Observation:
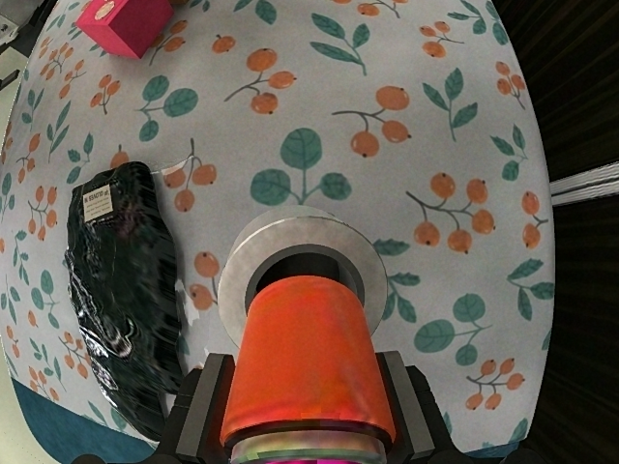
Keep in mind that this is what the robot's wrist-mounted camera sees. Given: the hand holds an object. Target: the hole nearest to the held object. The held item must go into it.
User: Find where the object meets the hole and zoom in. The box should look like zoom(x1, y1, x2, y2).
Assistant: zoom(140, 104, 500, 464)
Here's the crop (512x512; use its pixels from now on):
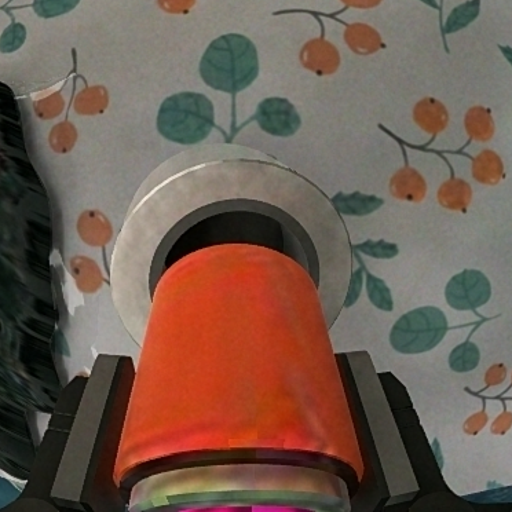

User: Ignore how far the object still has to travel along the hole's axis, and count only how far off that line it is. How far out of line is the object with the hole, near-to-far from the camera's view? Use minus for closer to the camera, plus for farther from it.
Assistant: -3.6 mm

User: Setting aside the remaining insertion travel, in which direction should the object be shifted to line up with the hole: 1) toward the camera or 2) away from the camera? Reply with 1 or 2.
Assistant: 2

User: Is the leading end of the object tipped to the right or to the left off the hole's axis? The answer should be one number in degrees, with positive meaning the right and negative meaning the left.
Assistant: +11

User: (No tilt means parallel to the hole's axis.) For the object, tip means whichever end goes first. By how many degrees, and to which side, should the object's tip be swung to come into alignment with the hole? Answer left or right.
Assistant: 11 degrees, left

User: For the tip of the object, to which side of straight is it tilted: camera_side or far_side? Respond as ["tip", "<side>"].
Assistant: ["tip", "camera_side"]

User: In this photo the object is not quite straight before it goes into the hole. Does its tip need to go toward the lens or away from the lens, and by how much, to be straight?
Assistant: Away from the lens, 11°

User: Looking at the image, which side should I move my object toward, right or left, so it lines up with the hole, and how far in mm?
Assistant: Right, 2.6 mm

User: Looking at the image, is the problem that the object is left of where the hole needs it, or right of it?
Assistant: It's left of it.

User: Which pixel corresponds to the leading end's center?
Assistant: (236, 310)

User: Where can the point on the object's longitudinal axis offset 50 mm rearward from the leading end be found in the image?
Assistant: (241, 491)

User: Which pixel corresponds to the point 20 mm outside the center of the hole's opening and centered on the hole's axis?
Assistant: (248, 316)

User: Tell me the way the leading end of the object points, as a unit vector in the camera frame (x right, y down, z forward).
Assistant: [-0.03, -0.43, 0.90]

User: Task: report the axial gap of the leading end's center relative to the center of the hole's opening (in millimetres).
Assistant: 20.9 mm

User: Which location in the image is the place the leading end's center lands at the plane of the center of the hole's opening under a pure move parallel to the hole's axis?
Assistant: (225, 277)
